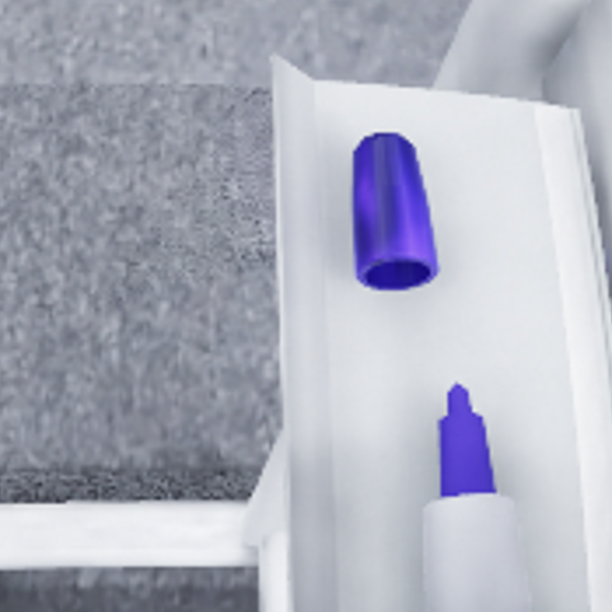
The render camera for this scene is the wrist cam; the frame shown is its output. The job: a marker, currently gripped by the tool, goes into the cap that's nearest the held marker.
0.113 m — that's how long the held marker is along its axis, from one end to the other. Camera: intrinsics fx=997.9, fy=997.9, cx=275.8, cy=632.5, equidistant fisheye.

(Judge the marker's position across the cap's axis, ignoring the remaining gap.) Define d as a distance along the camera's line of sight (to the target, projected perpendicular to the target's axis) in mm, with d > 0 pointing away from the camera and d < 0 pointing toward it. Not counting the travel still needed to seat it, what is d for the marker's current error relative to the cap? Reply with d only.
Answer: 3

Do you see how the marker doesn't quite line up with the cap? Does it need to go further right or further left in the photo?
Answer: It needs to go further left.

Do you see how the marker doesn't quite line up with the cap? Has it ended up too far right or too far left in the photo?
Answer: It's ended up too far right.

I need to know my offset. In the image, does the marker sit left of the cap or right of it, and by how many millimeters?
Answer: Right of it, 8 mm
